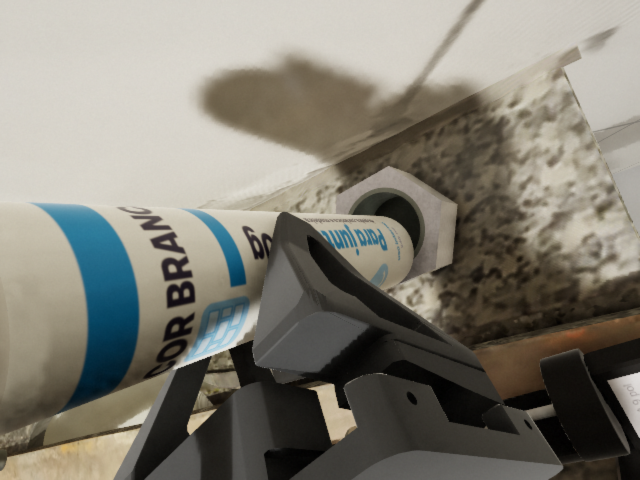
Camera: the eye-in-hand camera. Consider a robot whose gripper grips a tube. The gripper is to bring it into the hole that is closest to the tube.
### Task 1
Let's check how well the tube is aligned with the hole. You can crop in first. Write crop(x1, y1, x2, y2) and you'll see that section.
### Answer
crop(140, 80, 460, 400)
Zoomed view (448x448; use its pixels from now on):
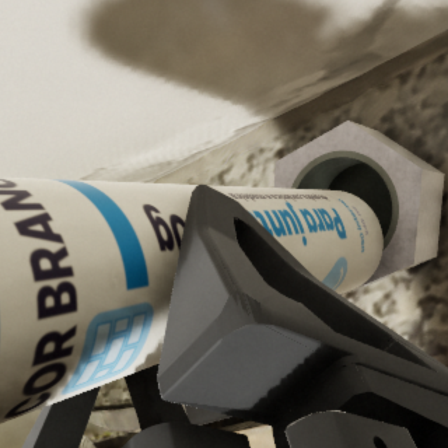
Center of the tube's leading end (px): (333, 241)
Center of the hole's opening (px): (340, 209)
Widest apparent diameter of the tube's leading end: 102 px
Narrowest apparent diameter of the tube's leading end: 95 px
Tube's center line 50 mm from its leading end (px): (285, 249)
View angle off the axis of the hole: 21°
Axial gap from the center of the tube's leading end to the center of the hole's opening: 4 mm
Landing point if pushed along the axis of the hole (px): (336, 241)
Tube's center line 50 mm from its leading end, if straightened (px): (285, 247)

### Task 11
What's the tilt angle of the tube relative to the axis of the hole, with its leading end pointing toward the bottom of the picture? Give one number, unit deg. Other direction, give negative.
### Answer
-1

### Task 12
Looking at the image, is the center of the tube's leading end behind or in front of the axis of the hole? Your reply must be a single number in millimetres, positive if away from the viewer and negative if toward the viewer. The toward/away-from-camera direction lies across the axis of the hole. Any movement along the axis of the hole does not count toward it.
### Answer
3

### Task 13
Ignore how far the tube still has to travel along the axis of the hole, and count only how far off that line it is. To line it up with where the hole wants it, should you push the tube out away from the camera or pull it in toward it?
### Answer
Pull in

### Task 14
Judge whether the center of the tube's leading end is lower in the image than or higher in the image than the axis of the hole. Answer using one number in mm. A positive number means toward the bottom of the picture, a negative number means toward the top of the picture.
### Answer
14

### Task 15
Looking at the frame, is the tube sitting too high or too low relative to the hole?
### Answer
Too low

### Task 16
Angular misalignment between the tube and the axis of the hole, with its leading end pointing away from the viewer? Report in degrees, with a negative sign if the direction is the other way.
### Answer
0
